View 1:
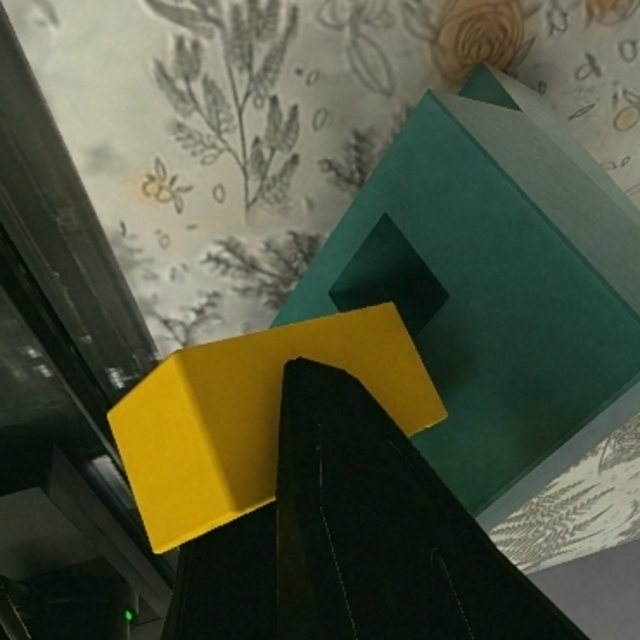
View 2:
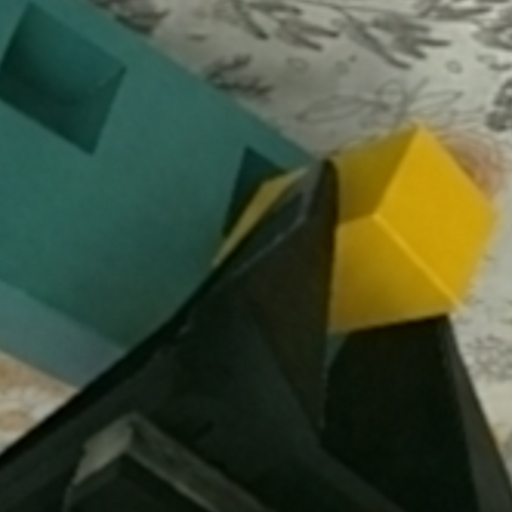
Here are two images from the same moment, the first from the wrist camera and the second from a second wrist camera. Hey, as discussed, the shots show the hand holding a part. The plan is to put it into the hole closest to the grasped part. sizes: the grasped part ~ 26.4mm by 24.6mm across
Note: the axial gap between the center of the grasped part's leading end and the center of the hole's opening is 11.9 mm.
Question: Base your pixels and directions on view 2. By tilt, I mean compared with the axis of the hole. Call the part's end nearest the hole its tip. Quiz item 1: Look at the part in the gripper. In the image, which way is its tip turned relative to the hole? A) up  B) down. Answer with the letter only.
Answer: A
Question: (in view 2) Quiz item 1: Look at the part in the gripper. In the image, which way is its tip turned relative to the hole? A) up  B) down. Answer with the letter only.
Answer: A
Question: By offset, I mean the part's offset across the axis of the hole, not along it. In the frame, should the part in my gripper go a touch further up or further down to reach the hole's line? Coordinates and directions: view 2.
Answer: up
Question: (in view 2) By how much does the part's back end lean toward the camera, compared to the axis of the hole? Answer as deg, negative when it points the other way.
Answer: 4
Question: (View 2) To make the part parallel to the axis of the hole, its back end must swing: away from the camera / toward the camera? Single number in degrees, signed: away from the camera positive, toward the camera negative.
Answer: 4
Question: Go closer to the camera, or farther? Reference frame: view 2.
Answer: Farther.
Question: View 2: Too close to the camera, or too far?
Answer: Too close.
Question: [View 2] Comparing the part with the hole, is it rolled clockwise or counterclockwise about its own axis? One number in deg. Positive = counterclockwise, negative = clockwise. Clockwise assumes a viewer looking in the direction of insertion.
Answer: -15
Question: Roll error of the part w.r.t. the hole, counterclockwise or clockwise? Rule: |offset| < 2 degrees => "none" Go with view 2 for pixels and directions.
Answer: clockwise
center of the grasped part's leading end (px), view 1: (379, 381)
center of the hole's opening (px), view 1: (383, 294)
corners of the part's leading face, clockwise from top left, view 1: (319, 353), (395, 300), (451, 415), (365, 457)
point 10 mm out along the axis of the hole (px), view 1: (352, 297)
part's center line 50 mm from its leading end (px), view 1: (163, 458)
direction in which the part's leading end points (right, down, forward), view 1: [0.67, -0.10, 0.73]
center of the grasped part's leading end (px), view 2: (277, 261)
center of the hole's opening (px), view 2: (276, 215)
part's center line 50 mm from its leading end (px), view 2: (442, 215)
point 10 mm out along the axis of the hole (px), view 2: (303, 204)
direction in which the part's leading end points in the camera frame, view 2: [-0.60, 0.25, 0.76]
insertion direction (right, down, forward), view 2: [-0.63, 0.30, 0.71]
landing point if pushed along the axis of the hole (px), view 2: (243, 273)
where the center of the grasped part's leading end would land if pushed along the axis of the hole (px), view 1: (416, 373)
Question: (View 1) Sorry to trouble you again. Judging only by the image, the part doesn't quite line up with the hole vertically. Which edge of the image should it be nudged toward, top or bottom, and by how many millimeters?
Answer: Top, 18 mm
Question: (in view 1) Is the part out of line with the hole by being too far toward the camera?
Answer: Yes
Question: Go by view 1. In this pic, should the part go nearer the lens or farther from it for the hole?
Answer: Farther
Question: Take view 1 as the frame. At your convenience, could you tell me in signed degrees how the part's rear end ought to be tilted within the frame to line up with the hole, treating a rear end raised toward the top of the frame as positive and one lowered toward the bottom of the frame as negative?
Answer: +4°
